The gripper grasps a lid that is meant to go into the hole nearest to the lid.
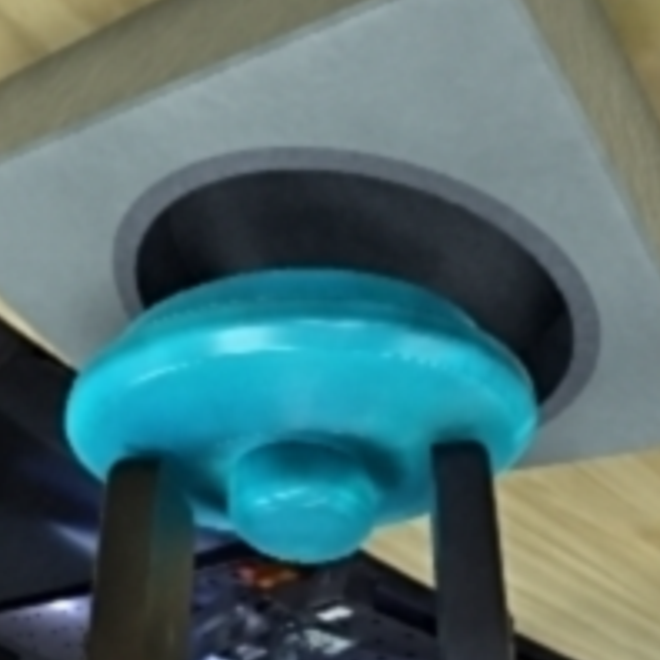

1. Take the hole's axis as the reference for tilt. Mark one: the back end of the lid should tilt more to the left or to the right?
left

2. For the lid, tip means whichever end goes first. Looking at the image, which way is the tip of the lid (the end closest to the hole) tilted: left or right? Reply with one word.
left

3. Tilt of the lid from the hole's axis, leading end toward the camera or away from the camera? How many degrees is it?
0°

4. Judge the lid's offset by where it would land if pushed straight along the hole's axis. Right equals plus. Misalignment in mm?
-4.0 mm

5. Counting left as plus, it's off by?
4.0 mm

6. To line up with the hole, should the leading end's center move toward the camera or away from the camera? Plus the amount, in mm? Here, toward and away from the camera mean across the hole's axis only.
Toward, 2.9 mm

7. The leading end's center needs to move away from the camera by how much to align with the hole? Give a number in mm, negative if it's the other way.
-2.9

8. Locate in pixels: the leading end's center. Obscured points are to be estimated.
[299, 376]

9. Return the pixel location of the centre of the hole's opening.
[346, 330]

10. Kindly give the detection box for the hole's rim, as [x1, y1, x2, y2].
[134, 169, 572, 444]

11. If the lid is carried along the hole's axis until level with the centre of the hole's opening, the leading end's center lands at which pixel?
[312, 334]
